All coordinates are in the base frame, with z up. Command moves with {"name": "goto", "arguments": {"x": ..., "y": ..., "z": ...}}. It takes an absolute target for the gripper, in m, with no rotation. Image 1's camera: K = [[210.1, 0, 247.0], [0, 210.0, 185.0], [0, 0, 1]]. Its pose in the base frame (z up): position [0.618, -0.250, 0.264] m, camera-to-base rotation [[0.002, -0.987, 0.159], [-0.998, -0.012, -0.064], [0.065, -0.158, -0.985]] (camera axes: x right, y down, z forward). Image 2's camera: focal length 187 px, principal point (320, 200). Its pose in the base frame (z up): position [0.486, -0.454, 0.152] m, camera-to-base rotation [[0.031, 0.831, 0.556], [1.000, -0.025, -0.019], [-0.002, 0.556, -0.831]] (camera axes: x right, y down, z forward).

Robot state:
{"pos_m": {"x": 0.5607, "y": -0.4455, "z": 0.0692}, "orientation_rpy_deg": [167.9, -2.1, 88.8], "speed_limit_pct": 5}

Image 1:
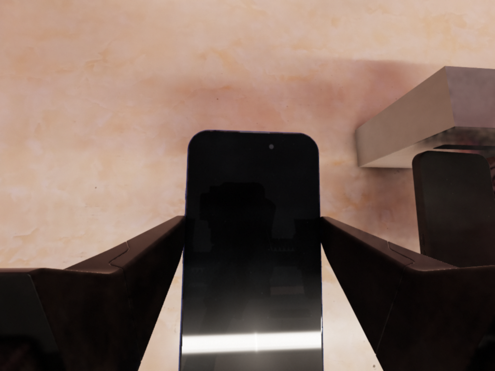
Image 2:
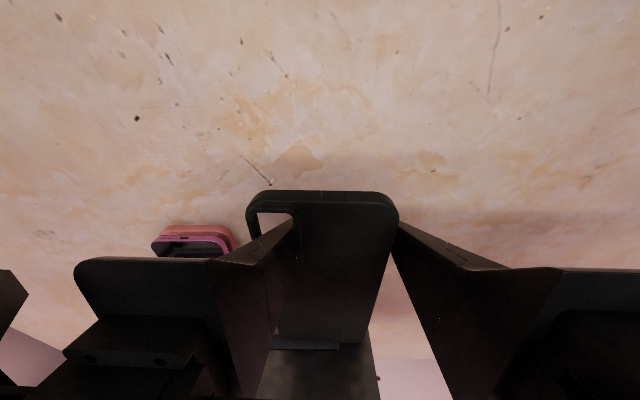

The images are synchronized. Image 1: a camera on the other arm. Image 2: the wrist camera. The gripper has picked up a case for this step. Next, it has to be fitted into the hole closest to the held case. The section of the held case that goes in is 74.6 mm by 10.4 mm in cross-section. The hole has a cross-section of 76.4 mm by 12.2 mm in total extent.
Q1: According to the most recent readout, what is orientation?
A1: [167.9, -2.1, 88.8]
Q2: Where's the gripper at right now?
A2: {"x": 0.5607, "y": -0.4455, "z": 0.0692}
